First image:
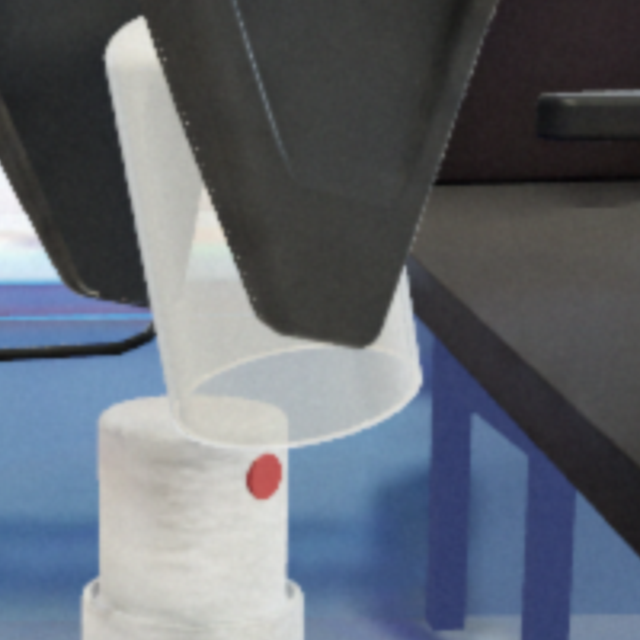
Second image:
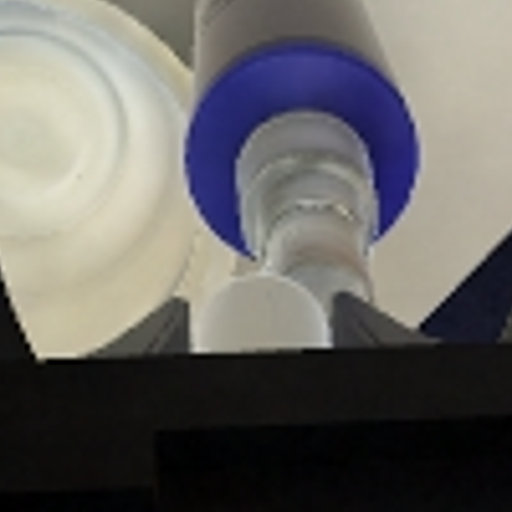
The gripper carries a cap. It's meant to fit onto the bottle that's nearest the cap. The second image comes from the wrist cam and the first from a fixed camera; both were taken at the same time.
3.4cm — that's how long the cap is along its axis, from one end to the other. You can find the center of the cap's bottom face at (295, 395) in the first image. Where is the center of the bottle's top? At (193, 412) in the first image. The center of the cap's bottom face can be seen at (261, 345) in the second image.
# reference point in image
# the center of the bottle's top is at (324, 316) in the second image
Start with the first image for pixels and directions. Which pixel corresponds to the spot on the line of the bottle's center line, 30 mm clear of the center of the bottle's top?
(191, 75)
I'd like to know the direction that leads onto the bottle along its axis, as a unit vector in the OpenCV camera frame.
[0.02, 0.96, 0.29]
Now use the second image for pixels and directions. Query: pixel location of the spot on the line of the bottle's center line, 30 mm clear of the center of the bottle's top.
(347, 464)
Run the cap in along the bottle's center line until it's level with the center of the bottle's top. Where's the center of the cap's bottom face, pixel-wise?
(261, 333)
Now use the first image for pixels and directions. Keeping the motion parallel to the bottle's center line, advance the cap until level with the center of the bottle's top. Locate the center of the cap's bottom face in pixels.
(295, 425)
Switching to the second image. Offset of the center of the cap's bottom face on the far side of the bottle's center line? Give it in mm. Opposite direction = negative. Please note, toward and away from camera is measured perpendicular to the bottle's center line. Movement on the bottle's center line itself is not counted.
+1.8
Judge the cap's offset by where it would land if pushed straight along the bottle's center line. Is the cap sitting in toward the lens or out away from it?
out
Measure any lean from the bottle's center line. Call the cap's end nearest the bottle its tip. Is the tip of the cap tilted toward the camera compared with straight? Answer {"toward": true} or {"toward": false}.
{"toward": false}
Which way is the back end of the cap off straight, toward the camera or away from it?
Toward the camera, by 15°.
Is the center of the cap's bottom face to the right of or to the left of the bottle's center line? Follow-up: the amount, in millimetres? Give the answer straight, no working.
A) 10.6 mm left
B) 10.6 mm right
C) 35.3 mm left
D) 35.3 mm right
A
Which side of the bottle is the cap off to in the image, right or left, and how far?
Left, 10.6 mm
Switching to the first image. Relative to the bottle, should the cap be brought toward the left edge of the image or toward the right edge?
It should be brought toward the left edge.
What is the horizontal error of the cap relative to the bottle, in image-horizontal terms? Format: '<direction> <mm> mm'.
right 9.2 mm
